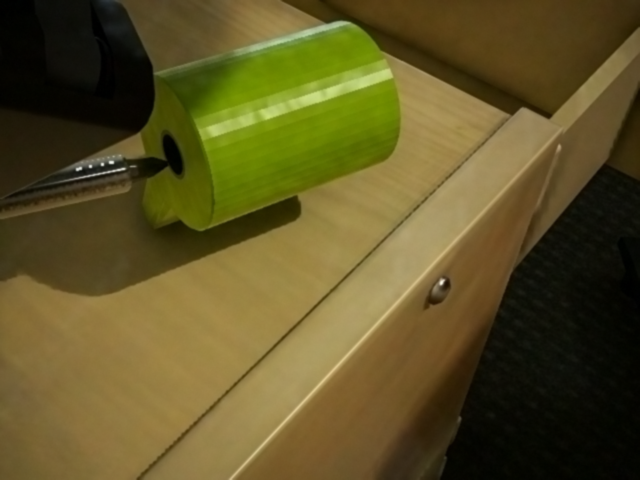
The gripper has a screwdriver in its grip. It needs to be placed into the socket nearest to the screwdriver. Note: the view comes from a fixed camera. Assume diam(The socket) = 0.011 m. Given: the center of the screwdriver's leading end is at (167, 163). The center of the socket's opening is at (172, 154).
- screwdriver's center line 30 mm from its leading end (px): (56, 186)
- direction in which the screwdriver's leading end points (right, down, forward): [0.80, -0.23, 0.56]
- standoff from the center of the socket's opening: 1.7 mm
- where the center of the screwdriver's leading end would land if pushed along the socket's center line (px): (173, 161)
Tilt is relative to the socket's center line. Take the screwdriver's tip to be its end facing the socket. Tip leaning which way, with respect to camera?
Away from the camera.
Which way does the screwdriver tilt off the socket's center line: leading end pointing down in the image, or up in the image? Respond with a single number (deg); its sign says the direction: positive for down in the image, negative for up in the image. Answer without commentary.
6
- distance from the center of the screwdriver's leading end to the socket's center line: 2.2 mm
